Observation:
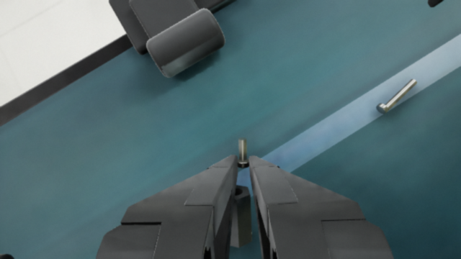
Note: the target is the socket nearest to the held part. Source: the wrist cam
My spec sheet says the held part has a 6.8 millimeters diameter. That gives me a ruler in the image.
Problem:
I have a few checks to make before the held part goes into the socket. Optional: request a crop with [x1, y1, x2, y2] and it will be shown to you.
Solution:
[190, 120, 290, 220]
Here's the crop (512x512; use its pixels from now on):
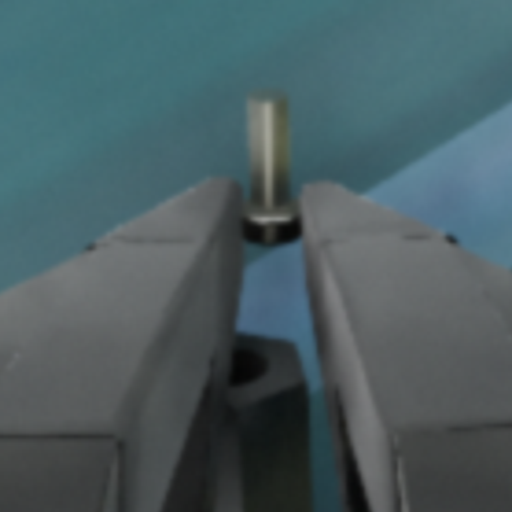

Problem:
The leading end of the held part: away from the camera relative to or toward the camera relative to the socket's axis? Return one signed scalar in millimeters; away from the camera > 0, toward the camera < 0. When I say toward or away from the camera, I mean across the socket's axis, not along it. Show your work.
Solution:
Leading end at (272, 233), socket at (229, 366)
Gap along the axis ≈ 10.3 mm
Pushed straight in, it lands at (276, 326)
Its miss has a component of 38.3 px away from the camera
Scale that way ≈ 4.73 px/mm
Offset = 38.3 / 4.73 = 8.1 mm
Final answer: +8.1

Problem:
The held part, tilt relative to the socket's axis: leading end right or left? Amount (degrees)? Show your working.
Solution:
Leading end at (272, 233)
10 mm back along its center line: (270, 139)
If it were straight, that would be at (268, 139)
The difference has a component of 1.2 px right
At about 10.24 px/mm, that's 1.2 / 10.24 = 0.1 mm
Its rear end leans asin(0.1 / 10) = 1° that way, so its leading end points left
Final answer: left, 1°
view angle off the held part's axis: 66°
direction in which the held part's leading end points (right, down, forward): [0.04, 0.95, 0.30]
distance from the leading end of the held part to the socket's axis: 9.4 mm
